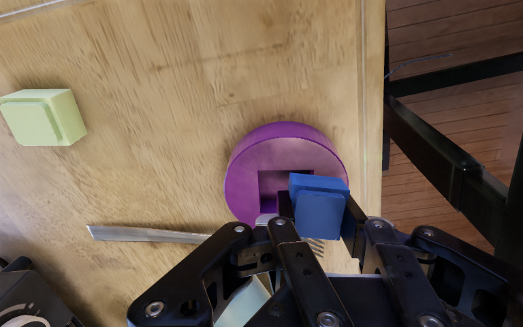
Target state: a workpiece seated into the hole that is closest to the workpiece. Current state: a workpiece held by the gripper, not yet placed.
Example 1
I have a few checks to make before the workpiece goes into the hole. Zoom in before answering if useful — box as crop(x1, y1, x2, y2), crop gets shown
crop(220, 130, 390, 300)
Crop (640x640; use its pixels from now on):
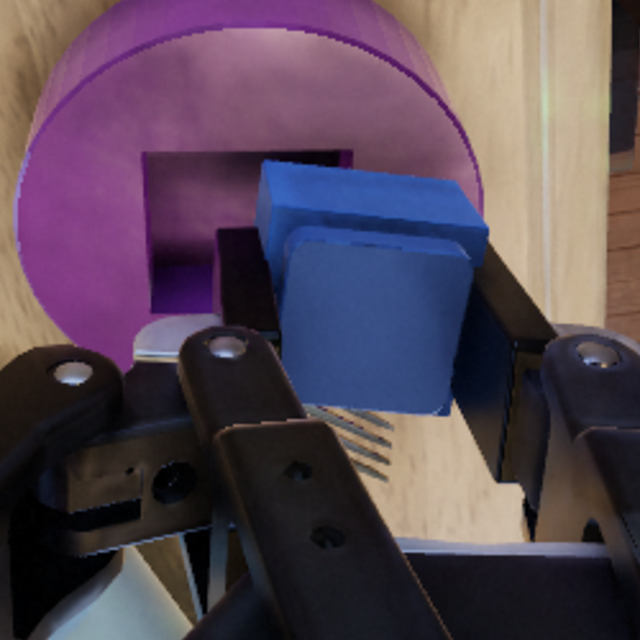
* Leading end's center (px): [344, 259]
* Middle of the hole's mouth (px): [246, 236]
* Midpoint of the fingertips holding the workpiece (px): [345, 281]
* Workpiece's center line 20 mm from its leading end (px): [365, 317]
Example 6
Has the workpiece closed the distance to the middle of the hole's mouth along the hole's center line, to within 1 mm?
No
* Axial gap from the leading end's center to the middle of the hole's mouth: 11 mm
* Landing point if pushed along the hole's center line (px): [336, 220]
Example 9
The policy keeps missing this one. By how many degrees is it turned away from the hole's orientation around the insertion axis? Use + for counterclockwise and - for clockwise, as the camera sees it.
-8°
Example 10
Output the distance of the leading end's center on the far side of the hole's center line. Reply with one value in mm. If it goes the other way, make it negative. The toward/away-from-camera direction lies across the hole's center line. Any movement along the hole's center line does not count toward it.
-1
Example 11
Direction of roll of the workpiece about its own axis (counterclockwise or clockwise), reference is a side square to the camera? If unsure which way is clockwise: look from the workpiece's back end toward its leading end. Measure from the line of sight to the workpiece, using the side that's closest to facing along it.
Clockwise
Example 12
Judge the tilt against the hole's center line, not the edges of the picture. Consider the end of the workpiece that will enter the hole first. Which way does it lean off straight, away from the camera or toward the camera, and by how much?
Away from the camera, 12°
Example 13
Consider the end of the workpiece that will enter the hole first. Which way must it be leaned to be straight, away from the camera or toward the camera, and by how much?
Toward the camera, 12°
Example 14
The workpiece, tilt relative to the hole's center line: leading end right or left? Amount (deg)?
Left, 3 degrees
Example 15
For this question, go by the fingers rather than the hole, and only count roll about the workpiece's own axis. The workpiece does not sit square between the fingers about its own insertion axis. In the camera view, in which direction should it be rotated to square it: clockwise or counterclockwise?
Counterclockwise
